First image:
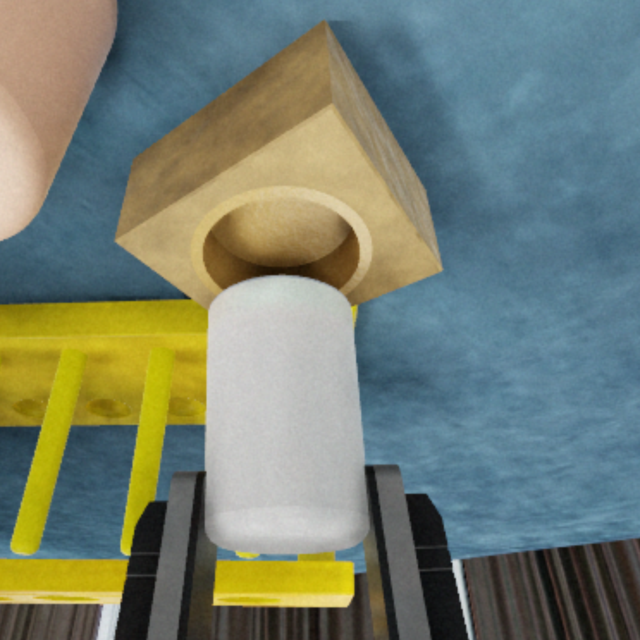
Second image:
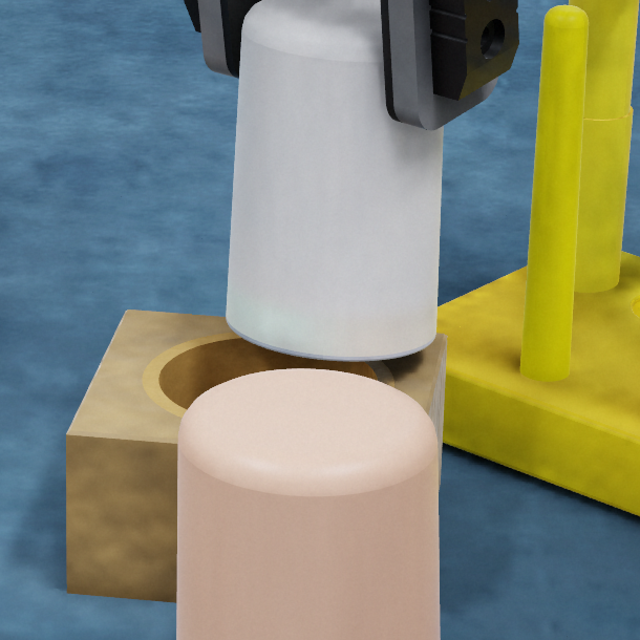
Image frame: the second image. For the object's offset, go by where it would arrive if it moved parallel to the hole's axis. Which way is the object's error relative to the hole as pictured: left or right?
Right

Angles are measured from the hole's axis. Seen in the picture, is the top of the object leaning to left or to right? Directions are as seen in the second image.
right

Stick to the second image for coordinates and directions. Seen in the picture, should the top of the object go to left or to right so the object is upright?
left

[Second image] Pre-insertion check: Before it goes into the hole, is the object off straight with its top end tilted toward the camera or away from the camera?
Its top end is tilted 4° away from the camera.

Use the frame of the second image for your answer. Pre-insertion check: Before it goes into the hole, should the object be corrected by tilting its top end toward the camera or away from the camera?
Its top end should be tilted 4° toward the camera.

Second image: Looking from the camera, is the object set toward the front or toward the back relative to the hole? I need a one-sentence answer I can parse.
It is set toward the back.

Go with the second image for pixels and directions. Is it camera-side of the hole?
No.

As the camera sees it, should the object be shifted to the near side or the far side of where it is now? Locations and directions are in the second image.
the near side
